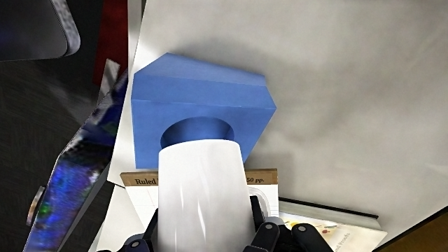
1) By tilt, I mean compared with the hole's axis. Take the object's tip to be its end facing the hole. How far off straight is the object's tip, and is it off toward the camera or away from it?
21°, toward the camera
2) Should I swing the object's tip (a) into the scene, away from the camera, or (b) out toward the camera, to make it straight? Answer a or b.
a
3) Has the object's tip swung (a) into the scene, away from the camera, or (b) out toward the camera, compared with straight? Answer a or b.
b
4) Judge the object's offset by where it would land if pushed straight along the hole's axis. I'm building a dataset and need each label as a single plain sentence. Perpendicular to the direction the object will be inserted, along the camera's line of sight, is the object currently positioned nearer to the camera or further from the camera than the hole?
It is positioned nearer to the camera.
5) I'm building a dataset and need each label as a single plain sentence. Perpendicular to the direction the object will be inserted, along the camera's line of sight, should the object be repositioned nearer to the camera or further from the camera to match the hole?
It should be repositioned further from the camera.
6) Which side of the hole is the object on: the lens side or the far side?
the lens side
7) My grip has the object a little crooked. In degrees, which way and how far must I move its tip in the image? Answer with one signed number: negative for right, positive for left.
3°
